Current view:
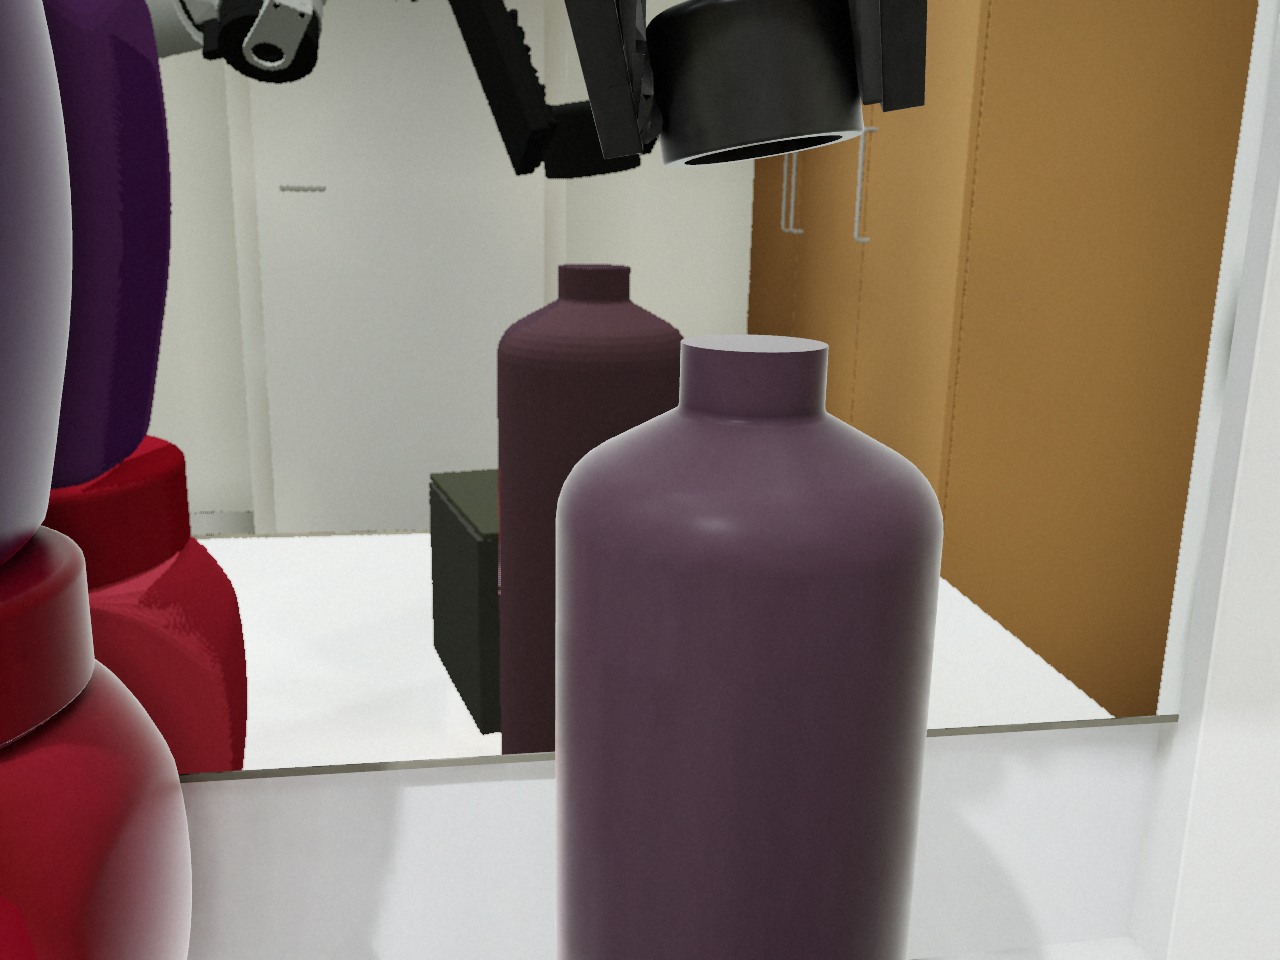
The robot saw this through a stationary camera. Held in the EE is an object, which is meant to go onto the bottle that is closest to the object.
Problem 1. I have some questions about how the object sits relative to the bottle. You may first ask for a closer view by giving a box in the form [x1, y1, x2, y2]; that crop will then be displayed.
[500, 0, 1000, 500]
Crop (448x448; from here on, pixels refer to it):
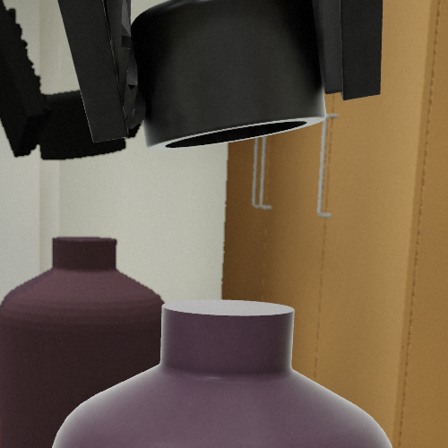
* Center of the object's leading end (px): (235, 134)
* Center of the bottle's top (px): (227, 307)
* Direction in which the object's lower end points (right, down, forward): [0.15, 0.97, 0.18]
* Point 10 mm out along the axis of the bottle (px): (230, 255)
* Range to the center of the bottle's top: 20.5 cm
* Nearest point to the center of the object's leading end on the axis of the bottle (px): (235, 135)
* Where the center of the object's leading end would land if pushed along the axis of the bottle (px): (228, 308)
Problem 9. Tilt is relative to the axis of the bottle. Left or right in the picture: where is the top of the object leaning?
Left
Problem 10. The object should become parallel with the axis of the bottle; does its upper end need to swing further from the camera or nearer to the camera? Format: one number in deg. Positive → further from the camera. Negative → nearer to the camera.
-2
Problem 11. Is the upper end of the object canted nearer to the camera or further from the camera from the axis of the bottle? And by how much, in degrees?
Further, 2°
